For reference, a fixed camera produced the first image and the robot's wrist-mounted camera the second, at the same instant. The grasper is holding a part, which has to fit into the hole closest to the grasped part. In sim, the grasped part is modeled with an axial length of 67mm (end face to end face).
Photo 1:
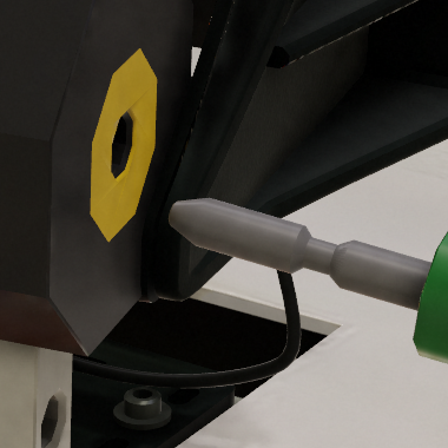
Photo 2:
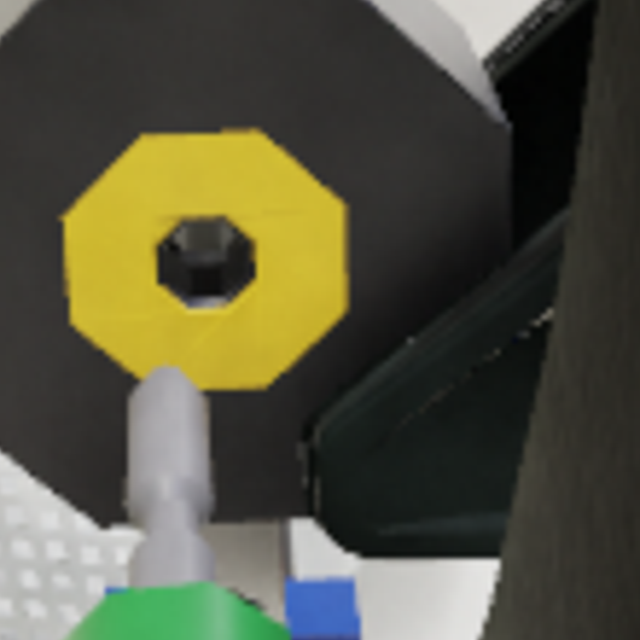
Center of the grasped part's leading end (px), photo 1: [171, 212]
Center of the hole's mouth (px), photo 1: [123, 145]
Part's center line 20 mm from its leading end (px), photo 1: [328, 258]
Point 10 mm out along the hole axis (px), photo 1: [201, 158]
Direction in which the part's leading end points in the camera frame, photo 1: [-0.94, -0.27, 0.21]
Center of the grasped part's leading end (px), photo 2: [166, 379]
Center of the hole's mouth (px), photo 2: [206, 264]
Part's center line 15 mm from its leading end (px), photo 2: [169, 498]
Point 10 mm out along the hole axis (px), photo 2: [209, 318]
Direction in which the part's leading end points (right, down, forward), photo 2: [-0.03, -0.53, 0.85]
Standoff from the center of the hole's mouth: 7.7 mm
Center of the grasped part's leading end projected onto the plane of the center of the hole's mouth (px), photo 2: [165, 336]
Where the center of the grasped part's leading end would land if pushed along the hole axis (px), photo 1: [111, 202]
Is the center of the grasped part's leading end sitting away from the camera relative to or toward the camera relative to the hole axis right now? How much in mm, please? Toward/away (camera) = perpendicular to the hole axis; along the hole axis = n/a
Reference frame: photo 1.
0.6 mm toward
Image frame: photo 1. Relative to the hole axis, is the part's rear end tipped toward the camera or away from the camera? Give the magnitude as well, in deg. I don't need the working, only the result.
3° away
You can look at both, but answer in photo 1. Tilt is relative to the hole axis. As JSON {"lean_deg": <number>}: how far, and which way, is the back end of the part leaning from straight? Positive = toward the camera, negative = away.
{"lean_deg": -3}
